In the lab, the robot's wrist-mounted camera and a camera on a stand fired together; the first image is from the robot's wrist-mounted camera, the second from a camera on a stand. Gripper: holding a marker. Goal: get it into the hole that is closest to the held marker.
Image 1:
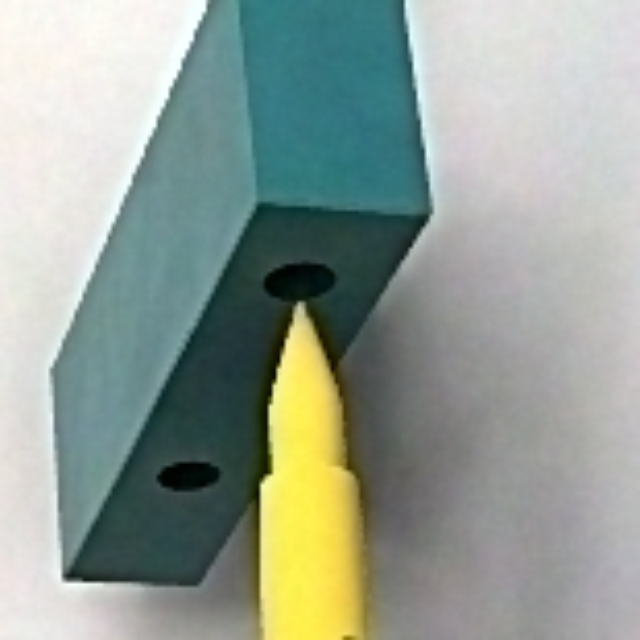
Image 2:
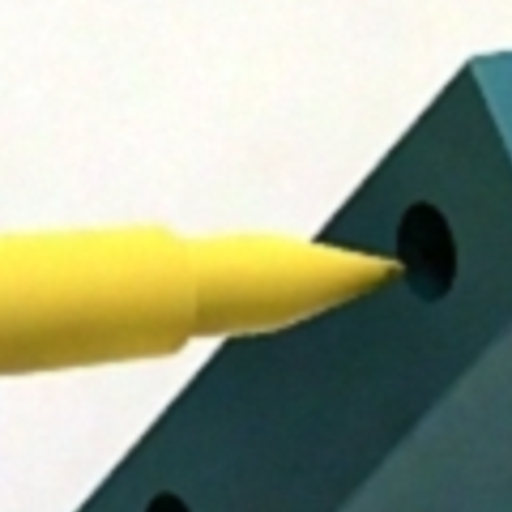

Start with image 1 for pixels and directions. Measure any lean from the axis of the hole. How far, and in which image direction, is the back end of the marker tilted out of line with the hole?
3° to the left
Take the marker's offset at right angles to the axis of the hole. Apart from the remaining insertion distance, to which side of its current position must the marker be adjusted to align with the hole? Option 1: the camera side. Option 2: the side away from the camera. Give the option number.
1
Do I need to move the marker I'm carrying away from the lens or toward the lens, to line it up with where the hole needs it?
I need to move it toward the lens.
